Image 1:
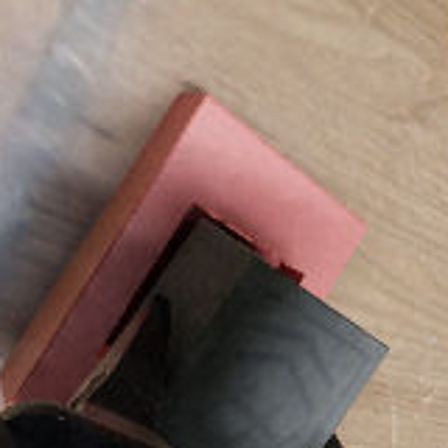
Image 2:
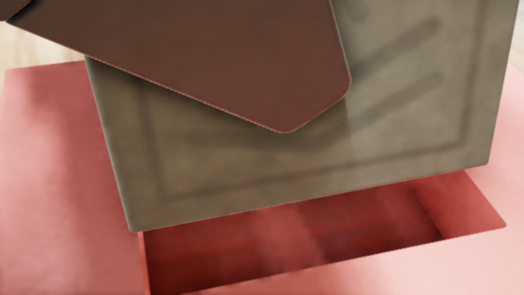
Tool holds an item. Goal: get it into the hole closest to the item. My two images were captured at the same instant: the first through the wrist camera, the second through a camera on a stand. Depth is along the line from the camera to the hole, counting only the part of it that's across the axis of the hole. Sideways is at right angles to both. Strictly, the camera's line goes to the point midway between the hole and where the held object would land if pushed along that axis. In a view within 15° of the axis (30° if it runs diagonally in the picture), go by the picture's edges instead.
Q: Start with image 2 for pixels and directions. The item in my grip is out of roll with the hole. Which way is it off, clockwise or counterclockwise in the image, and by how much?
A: Clockwise, by 2°.
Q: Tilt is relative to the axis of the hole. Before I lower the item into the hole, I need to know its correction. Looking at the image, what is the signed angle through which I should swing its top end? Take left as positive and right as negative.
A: -5°
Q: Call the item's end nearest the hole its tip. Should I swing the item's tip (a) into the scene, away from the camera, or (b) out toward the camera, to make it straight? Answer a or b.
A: a
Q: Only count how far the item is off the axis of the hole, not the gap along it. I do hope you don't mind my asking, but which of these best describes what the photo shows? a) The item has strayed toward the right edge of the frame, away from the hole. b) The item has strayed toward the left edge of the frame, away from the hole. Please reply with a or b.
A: b
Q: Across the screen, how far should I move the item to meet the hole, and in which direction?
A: 2 mm to the right
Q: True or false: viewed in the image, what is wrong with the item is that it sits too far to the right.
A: False
